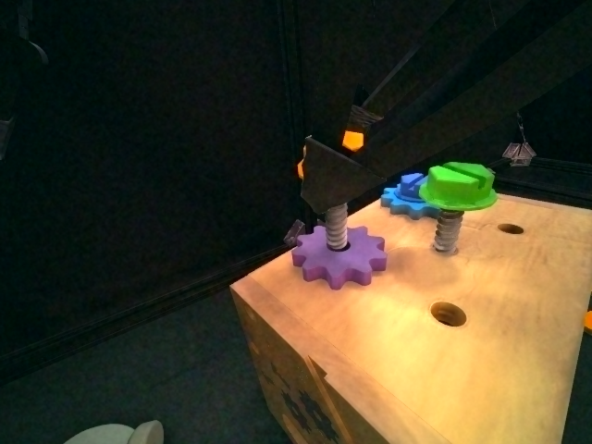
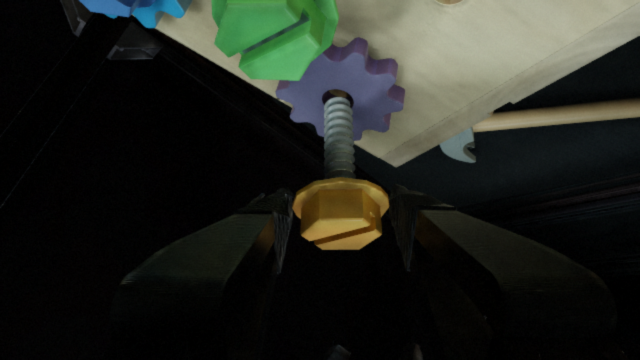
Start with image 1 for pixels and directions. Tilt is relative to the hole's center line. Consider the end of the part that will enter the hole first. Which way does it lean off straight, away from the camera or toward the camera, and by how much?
Away from the camera, 11°
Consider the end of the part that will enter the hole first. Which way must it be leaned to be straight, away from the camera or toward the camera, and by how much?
Toward the camera, 11°
